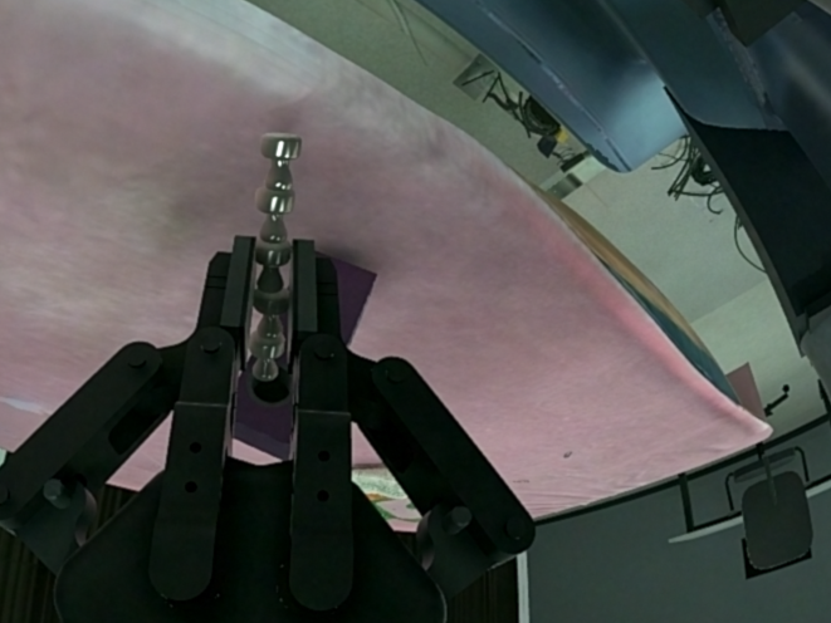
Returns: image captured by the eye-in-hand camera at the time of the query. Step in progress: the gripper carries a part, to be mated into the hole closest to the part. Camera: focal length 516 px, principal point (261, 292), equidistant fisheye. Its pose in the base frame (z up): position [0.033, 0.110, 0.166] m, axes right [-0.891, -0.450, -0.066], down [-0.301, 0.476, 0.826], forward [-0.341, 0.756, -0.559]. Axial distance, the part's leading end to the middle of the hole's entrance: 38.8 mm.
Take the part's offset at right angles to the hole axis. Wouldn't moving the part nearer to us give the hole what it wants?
No
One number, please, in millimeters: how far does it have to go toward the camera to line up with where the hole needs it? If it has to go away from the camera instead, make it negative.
-14.4 mm
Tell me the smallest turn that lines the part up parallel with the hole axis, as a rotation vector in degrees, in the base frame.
[-28, -14, 0]
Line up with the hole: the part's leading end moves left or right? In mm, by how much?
2.9 mm right
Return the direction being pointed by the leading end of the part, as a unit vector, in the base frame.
[-0.38, 0.77, 0.52]
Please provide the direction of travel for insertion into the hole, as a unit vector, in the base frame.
[-0.44, 0.90, 0.00]
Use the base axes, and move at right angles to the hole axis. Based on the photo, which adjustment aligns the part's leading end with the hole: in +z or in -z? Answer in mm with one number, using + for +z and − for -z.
-14.4
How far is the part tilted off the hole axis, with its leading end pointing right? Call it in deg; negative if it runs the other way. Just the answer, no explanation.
0
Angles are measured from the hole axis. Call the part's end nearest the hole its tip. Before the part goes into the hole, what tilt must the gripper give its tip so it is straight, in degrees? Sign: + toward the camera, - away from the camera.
-31°
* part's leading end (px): (264, 375)
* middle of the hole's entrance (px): (271, 383)
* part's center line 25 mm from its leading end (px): (268, 311)
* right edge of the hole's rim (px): (292, 384)
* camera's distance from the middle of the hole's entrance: 22.2 cm
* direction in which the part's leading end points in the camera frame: [-0.04, 0.91, 0.42]
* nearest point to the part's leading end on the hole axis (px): (275, 340)
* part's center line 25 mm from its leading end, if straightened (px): (266, 341)
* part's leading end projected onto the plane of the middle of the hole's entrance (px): (263, 414)
